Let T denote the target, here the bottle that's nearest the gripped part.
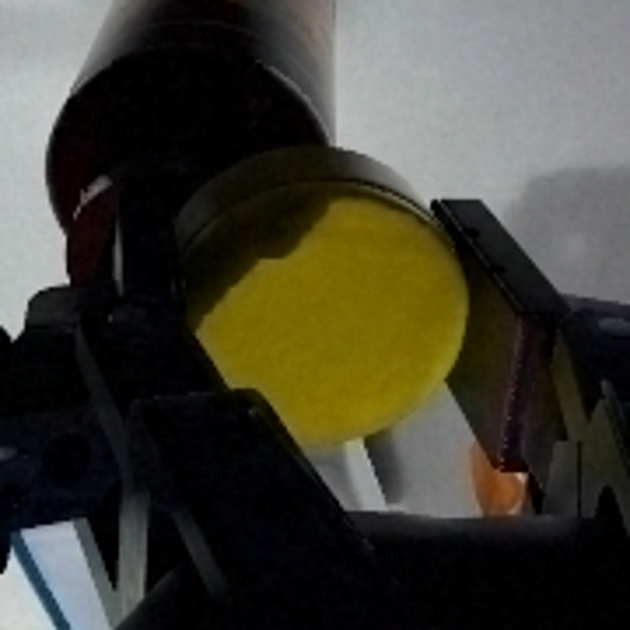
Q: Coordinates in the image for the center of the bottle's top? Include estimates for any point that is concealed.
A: (169, 267)
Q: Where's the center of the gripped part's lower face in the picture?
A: (299, 271)
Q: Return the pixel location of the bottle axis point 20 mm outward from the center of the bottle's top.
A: (151, 349)
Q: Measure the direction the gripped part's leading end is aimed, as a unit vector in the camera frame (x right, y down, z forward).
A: [0.00, -0.41, 0.91]
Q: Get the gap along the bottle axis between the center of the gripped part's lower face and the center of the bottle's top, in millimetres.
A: 5 mm
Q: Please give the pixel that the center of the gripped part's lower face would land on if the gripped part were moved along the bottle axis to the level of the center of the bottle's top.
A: (300, 251)
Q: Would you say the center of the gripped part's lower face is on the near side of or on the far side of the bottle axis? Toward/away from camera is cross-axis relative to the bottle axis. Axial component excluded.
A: near side
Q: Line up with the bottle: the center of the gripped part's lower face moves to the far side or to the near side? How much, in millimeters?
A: far side, 6 mm
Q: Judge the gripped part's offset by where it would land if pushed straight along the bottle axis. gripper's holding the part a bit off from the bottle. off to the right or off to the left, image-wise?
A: to the right
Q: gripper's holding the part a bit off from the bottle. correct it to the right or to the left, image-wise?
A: to the left
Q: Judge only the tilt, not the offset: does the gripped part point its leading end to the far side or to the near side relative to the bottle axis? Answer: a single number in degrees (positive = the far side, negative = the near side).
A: 4
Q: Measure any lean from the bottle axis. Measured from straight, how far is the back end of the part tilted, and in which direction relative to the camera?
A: 4°, toward the camera
